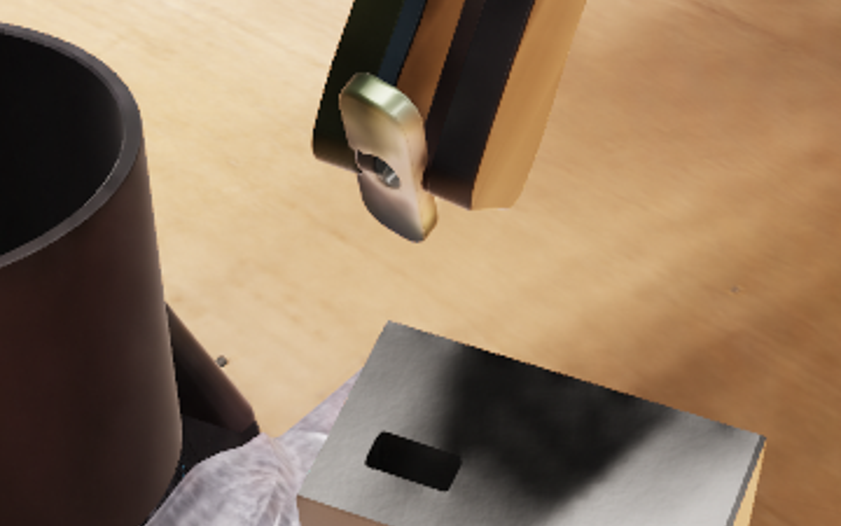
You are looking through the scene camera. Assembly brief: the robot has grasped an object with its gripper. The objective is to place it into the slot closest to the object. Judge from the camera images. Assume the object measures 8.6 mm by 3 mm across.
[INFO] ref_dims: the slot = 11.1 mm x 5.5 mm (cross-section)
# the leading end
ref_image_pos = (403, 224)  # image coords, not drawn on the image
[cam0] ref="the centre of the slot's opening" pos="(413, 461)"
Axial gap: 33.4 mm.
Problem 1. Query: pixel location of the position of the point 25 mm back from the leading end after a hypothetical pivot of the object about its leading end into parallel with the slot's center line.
(393, 62)
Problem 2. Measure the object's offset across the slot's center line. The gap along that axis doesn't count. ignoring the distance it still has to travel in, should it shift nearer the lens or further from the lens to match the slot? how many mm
nearer the lens, 9.2 mm
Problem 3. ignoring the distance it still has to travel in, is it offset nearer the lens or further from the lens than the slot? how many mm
further from the lens, 9.2 mm
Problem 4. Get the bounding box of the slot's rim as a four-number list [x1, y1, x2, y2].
[362, 429, 464, 493]
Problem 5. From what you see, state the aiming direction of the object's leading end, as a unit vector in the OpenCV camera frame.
[0.14, 0.36, 0.92]
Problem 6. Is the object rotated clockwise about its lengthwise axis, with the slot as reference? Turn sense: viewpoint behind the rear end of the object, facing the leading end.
yes
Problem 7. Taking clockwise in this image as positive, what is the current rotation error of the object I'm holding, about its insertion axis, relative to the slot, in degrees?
+14°
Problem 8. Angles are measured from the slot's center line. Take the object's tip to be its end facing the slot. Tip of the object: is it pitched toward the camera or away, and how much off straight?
Away, 11°
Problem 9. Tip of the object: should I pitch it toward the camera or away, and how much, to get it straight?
Toward, 11°
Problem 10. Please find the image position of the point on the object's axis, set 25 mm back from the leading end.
(378, 103)
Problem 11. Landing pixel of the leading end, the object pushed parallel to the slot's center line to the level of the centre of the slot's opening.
(414, 398)
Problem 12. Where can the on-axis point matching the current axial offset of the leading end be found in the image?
(402, 292)
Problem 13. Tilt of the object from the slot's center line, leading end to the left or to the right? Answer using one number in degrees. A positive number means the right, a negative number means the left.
4
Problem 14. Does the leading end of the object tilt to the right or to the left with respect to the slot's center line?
right
